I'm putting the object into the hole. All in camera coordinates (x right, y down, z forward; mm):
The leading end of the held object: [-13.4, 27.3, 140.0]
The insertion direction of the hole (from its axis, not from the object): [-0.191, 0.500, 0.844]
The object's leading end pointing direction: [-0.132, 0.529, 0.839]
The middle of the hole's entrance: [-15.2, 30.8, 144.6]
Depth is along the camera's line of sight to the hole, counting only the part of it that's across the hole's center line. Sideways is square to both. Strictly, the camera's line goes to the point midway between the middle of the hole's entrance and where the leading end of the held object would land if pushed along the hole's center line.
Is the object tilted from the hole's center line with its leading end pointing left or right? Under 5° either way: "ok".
ok
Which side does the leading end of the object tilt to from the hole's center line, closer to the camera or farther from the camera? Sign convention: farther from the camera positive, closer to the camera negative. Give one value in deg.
-1
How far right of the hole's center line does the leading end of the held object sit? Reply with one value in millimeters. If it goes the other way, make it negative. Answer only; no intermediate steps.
0
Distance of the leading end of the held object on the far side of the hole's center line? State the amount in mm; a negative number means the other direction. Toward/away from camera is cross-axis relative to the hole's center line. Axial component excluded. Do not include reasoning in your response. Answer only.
1
